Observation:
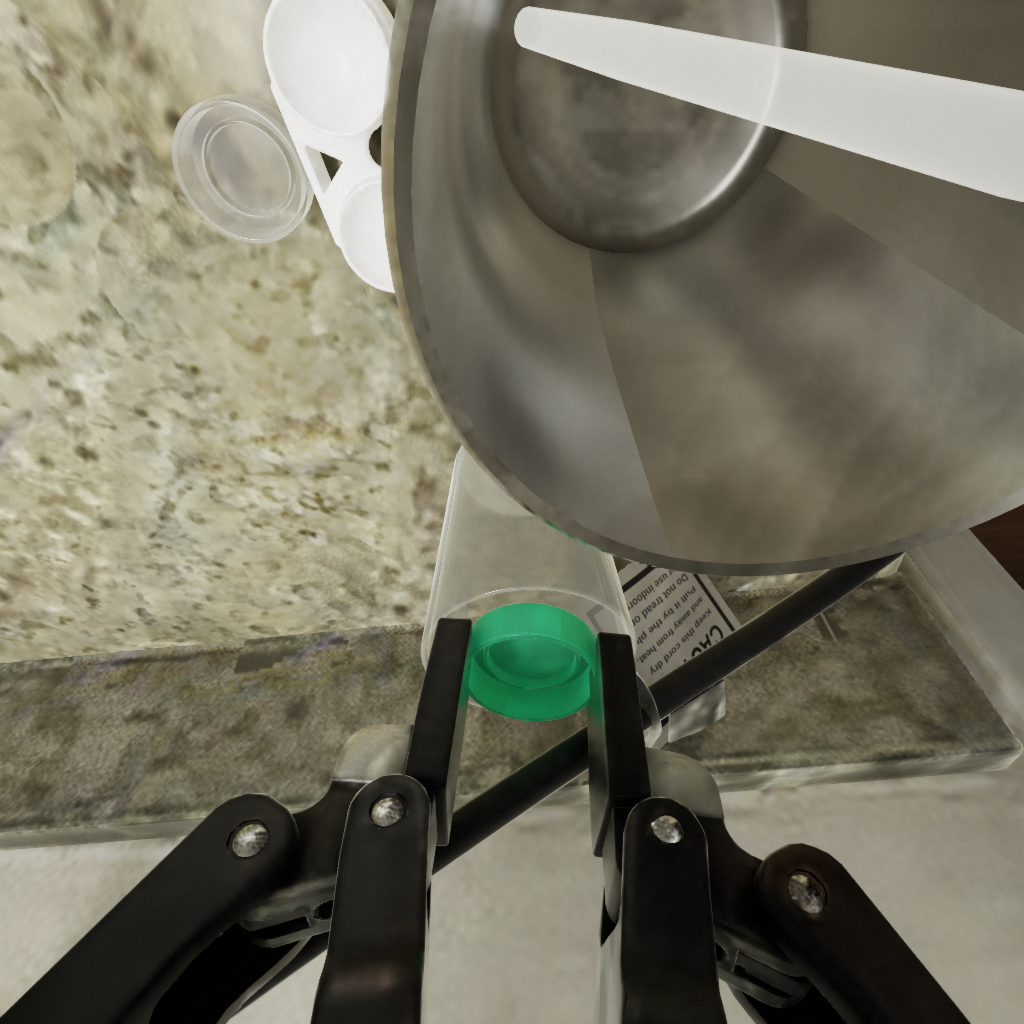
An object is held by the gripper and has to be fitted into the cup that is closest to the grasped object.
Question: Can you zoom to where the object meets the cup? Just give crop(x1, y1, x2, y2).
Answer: crop(330, 420, 730, 820)
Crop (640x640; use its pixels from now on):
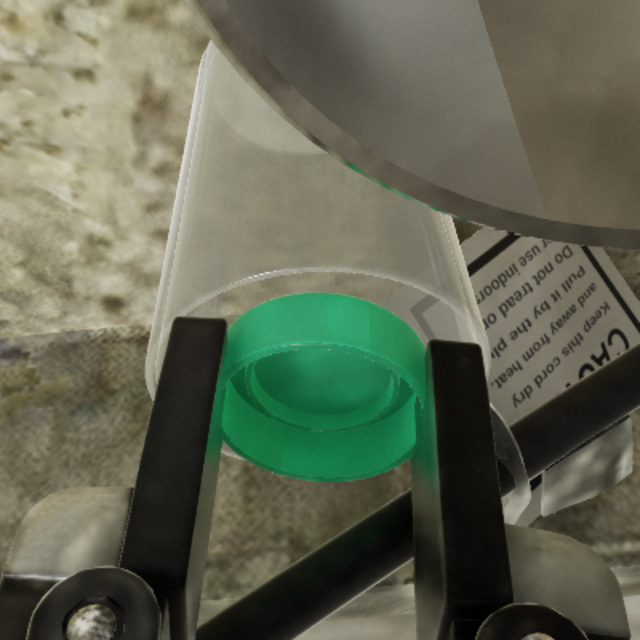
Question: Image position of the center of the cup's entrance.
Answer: (318, 379)
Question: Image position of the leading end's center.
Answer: (323, 363)
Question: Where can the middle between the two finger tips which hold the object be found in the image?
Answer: (322, 372)
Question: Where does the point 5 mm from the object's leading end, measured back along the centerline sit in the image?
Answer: (321, 391)
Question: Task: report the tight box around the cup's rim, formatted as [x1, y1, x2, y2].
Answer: [154, 273, 480, 463]
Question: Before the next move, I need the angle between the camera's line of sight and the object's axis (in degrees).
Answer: 50
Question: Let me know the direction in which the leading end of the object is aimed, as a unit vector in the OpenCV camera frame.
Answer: [0.07, -0.60, 0.79]
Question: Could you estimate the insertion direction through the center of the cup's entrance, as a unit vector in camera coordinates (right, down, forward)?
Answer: [-0.02, -0.67, 0.75]
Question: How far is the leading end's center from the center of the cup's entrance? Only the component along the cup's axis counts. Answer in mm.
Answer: 4.6 mm
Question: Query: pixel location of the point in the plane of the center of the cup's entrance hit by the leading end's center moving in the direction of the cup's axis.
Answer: (321, 336)
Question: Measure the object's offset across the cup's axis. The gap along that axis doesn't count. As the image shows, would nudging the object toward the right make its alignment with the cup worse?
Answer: Yes
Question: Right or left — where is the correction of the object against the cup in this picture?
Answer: Left
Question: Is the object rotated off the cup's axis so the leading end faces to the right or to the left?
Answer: right
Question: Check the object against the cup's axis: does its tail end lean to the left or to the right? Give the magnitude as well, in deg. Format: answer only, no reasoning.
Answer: 5 degrees left
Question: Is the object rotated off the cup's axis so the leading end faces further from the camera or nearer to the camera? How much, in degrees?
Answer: 5 degrees further
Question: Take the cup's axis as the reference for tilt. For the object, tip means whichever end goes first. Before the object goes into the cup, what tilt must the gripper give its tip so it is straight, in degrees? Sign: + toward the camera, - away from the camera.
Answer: +5°
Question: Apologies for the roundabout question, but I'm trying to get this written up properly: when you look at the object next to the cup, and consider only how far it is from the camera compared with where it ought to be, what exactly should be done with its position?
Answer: Move it farther from the camera
